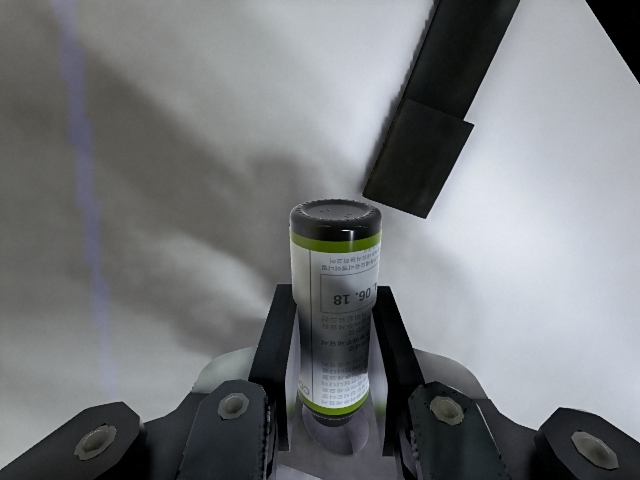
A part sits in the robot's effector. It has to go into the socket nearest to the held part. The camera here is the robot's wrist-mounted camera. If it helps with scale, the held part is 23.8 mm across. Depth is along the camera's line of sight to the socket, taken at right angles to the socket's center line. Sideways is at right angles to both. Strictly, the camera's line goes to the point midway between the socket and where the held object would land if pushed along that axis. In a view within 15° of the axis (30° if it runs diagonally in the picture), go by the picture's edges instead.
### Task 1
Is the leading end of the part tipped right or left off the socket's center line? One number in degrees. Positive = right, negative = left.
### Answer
17

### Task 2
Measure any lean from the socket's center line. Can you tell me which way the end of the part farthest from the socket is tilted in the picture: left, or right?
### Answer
Left

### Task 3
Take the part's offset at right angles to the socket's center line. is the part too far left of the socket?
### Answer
yes

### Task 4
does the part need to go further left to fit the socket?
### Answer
no
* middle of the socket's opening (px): (335, 417)
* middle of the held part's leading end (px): (332, 404)
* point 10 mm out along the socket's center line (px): (345, 398)
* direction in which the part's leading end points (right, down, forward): [0.00, 0.93, 0.38]
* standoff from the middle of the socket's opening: 5 mm
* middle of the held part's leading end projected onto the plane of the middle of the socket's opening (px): (327, 414)
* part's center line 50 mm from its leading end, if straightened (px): (392, 287)
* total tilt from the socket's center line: 19°
